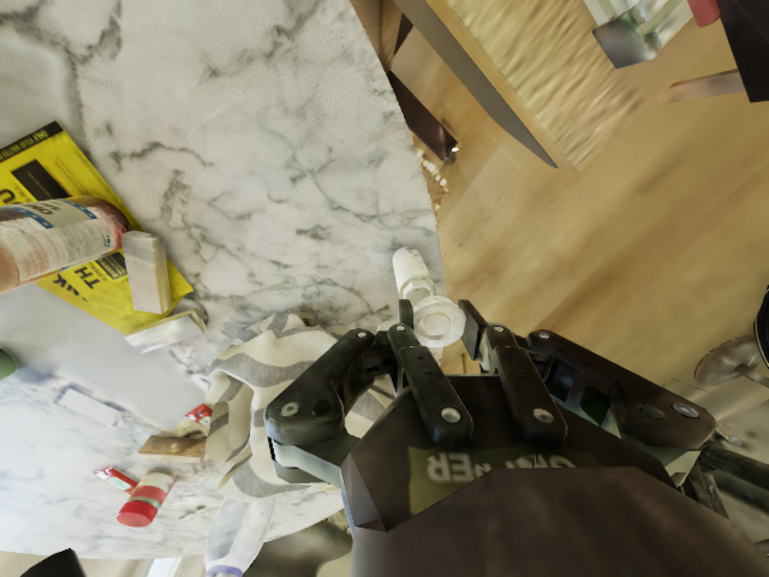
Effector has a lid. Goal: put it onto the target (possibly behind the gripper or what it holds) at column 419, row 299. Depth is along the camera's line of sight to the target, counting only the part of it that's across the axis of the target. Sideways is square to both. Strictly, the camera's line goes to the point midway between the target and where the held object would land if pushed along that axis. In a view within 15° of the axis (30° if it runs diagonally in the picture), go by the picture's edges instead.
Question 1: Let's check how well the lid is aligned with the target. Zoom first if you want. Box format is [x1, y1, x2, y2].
[360, 250, 490, 380]
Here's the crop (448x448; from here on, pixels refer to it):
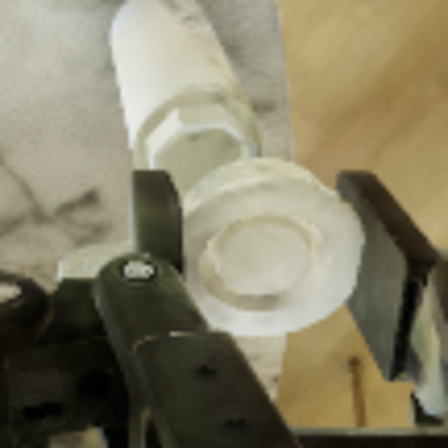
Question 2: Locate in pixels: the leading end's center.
x=253, y=220
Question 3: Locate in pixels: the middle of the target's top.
x=204, y=170
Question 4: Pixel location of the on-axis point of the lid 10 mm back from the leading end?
x=262, y=256
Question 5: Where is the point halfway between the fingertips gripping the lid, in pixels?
x=247, y=214
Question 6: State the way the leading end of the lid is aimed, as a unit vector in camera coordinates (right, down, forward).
[0.01, -0.54, 0.84]
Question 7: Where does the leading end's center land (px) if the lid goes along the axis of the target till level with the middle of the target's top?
x=231, y=163
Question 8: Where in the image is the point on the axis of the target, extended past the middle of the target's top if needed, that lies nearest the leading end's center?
x=224, y=228
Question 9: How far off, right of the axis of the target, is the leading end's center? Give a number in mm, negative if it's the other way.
6
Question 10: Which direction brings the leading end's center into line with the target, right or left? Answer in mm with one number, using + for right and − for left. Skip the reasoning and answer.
-6
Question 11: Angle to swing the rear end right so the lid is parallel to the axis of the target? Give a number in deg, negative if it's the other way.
5
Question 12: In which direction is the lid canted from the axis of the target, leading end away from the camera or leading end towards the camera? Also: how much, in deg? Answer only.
towards, 4°
